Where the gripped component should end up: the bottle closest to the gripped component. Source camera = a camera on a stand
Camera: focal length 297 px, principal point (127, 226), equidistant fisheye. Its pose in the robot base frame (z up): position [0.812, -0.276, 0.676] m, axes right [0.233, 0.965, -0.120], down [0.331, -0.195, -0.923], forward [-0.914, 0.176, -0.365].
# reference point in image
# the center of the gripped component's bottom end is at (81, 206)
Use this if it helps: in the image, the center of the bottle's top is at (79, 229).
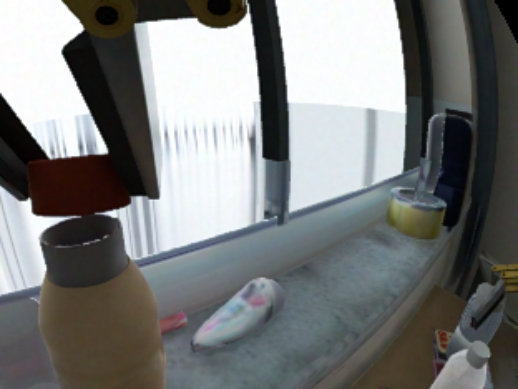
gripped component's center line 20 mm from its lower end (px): (76, 156)
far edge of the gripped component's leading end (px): (79, 199)
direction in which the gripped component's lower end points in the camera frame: [0.07, 0.97, 0.24]
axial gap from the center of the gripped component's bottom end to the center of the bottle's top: 10.5 mm
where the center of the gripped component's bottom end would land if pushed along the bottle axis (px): (85, 230)
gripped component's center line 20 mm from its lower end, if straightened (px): (73, 157)
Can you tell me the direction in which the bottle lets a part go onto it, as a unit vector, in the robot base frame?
[0.00, 0.00, -1.00]
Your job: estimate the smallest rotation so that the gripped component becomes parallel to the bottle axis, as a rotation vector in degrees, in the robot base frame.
[4, 7, 0]
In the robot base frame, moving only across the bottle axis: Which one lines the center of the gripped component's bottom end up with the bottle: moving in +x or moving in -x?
-x
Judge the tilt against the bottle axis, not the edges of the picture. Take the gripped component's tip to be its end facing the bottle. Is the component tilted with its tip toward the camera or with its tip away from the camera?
It's tilted 7° with its tip toward the camera.
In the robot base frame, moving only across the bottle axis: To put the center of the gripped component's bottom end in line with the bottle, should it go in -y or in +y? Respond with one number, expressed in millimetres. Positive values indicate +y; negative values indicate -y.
-2.3
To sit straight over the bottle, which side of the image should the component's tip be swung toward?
Right
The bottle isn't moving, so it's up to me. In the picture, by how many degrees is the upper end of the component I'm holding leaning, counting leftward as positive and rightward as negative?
-4°
